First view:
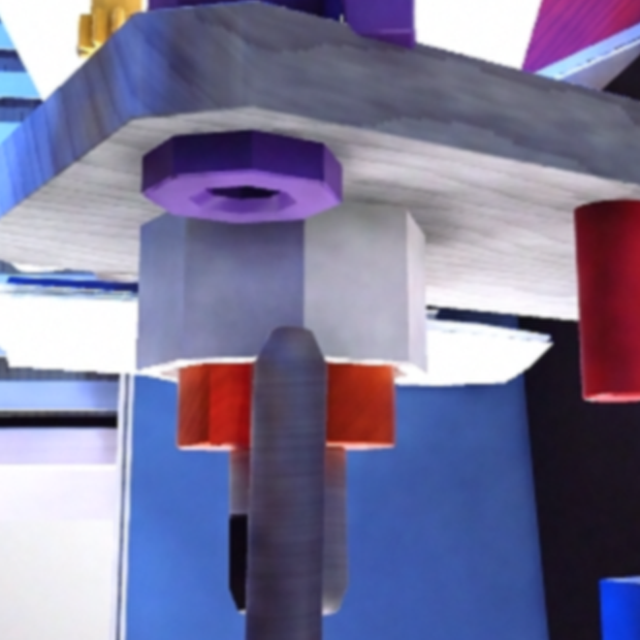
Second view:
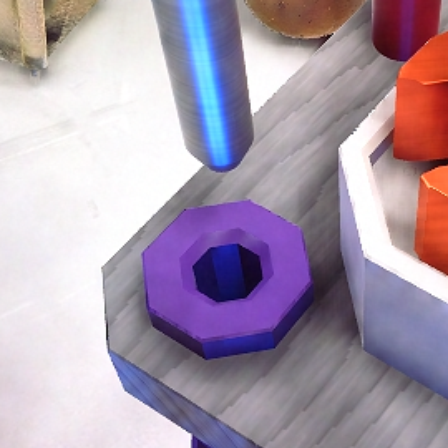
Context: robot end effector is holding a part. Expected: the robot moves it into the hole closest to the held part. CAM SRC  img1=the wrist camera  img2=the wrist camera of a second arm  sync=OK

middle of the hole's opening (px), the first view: [243, 200]
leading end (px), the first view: [291, 328]
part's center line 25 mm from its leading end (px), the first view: [284, 600]
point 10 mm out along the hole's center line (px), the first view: [241, 301]
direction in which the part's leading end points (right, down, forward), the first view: [0.01, -0.98, 0.19]
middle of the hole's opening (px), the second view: [226, 266]
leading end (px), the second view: [222, 158]
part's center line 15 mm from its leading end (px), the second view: [203, 49]
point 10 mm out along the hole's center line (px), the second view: [215, 210]
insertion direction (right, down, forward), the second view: [-0.02, 0.54, 0.84]
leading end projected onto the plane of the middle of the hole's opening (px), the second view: [235, 231]
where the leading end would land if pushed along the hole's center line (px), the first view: [292, 201]

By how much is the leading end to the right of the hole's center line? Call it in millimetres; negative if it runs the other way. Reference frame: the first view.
4.8

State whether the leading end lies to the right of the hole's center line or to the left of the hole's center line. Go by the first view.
right
